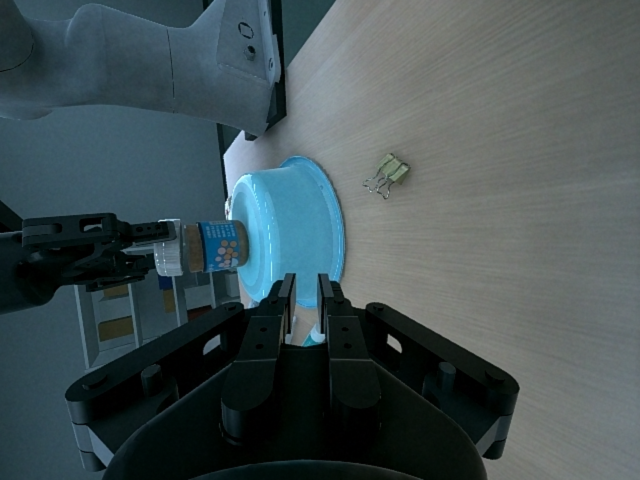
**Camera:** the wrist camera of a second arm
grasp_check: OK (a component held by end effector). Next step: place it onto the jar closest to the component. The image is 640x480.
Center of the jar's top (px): [187, 248]
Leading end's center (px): [181, 247]
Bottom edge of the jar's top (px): [190, 272]
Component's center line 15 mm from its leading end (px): [167, 247]
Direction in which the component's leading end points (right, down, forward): [0.89, -0.03, 0.46]
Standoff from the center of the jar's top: 6.5 mm
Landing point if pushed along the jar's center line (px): [187, 246]
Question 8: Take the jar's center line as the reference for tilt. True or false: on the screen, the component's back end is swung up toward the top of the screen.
True
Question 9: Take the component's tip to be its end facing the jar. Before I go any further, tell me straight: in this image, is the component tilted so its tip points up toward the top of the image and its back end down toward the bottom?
No
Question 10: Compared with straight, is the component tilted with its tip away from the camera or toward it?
It's tilted with its tip toward the camera.
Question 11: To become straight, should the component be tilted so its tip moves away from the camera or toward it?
It should be tilted so its tip moves away from the camera.
